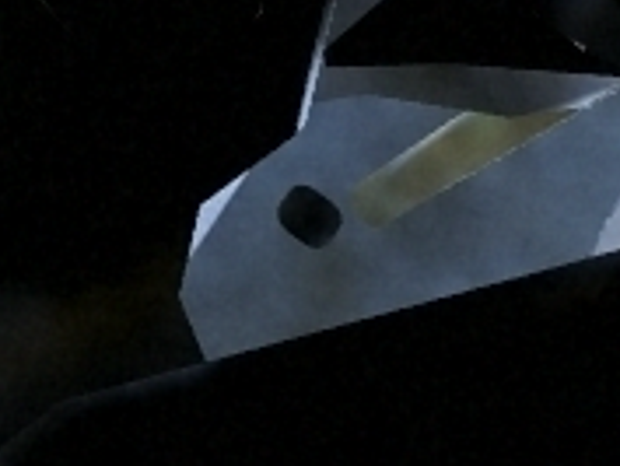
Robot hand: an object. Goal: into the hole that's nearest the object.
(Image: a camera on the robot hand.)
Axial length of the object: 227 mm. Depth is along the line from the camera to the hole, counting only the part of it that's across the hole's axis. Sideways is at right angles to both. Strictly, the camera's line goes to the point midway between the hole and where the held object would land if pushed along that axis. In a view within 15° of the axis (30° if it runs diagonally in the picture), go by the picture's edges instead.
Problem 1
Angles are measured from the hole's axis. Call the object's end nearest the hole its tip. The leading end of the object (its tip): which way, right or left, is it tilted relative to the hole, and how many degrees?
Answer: Left, 10°

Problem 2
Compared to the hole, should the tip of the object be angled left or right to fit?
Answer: Right.

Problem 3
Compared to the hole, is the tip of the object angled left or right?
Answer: Left.

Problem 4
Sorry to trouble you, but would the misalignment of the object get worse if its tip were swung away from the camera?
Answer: Yes

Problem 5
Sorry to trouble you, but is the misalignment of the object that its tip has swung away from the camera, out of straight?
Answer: Yes

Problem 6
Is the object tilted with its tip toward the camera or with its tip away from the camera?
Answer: It's tilted 6° with its tip away from the camera.

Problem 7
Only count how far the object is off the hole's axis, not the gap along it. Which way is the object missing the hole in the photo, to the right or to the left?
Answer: It's missing it to the right.

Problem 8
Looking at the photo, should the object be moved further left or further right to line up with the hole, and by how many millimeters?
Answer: Further left, 3.4 mm
